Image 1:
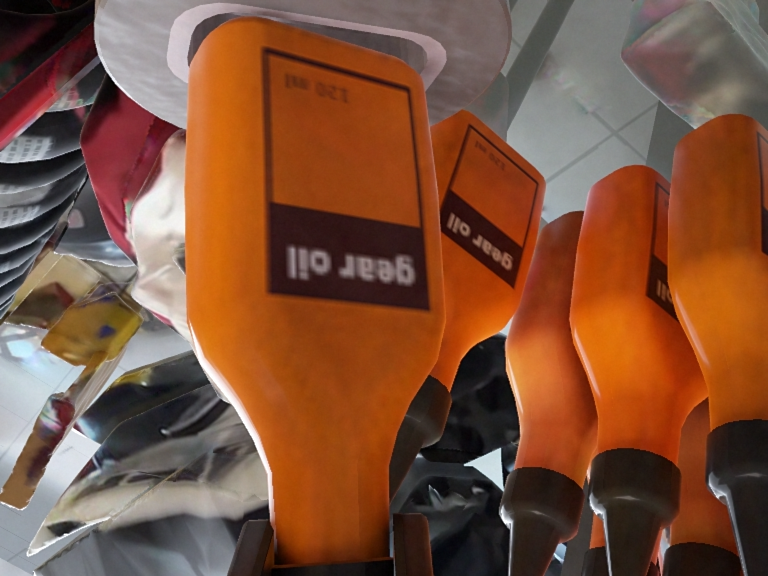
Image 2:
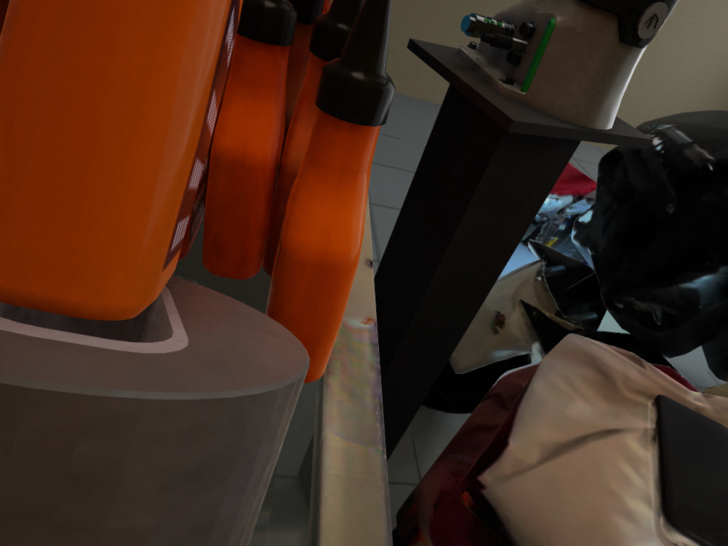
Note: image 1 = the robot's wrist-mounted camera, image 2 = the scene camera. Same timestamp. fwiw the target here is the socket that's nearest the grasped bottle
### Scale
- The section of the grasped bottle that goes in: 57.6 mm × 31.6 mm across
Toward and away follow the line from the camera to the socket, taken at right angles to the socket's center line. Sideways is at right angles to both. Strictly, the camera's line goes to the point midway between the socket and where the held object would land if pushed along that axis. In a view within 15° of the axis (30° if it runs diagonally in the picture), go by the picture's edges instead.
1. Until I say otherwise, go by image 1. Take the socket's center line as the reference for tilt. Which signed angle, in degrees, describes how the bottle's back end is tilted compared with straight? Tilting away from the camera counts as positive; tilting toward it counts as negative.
-3°
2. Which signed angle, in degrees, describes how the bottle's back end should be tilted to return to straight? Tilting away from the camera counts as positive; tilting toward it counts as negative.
+3°
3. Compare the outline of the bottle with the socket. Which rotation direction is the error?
Clockwise
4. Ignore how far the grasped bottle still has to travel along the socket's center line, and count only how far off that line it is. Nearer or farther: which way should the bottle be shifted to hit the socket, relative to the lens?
Farther
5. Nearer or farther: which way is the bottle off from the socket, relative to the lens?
Nearer
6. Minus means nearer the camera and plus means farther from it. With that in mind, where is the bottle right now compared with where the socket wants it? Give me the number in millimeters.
-1 mm
